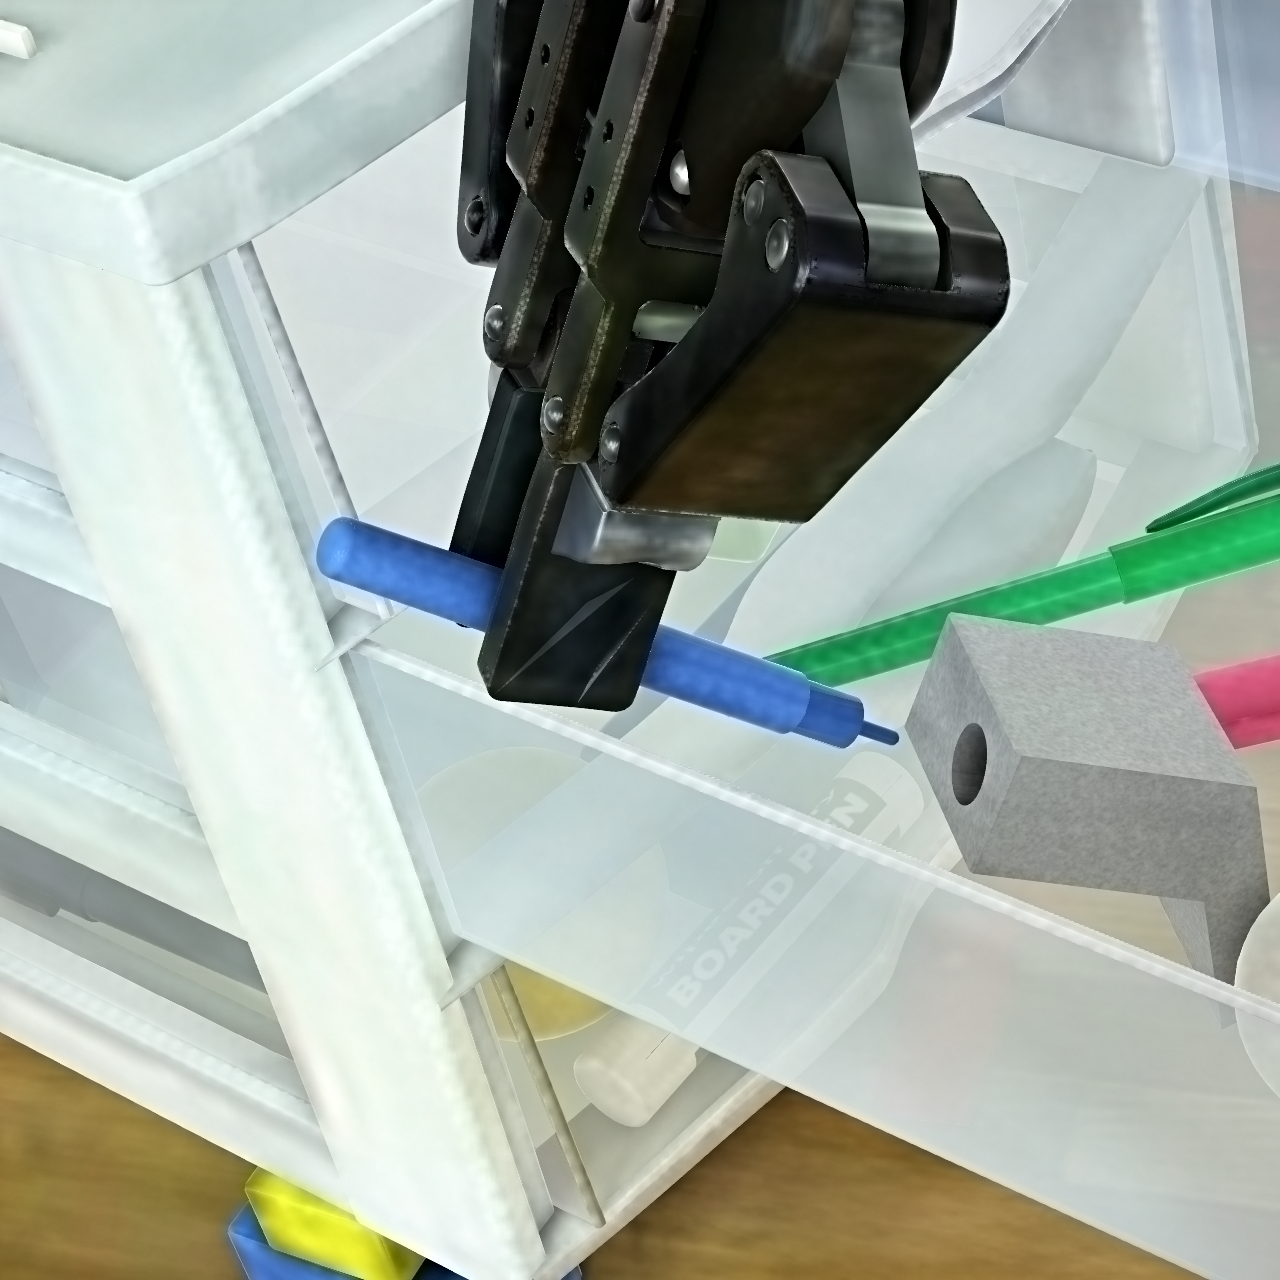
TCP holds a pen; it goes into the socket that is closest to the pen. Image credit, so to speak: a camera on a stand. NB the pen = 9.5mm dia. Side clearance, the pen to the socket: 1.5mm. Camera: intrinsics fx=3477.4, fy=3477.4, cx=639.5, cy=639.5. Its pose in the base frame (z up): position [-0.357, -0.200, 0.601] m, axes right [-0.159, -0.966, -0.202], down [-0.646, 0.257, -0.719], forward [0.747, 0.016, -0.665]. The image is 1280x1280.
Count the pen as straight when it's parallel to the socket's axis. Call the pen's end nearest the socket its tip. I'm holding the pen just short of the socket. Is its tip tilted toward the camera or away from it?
Away from the camera.
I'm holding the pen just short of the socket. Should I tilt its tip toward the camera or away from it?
Toward the camera.
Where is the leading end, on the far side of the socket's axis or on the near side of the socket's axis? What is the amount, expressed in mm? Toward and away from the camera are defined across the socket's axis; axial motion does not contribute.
1.9 mm to the near side
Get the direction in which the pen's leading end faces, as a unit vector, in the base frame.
[0.07, -0.71, -0.70]
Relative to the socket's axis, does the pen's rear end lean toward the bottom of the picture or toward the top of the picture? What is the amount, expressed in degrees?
9 deg up
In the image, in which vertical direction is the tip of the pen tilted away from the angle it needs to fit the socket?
Down
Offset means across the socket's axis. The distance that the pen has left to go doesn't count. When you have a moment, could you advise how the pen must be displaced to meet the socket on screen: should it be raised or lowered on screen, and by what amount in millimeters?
Lowered, 2.2 mm
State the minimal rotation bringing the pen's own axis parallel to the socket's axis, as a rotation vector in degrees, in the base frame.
[-15, 2, -3]
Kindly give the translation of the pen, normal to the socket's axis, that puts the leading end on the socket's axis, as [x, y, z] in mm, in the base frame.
[0.1, 1.4, -2.5]
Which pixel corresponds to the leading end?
(897, 739)
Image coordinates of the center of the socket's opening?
(969, 764)
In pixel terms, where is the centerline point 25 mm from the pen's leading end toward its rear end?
(763, 693)
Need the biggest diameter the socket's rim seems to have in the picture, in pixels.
83
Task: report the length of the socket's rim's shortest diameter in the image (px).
34
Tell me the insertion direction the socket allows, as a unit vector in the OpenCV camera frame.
[0.94, 0.13, 0.32]
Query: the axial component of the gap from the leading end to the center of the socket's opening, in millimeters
12.9
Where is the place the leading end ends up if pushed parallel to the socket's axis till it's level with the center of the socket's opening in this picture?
(976, 750)
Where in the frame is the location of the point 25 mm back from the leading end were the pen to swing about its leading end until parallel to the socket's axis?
(741, 718)
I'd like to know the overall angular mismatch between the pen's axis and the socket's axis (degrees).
16
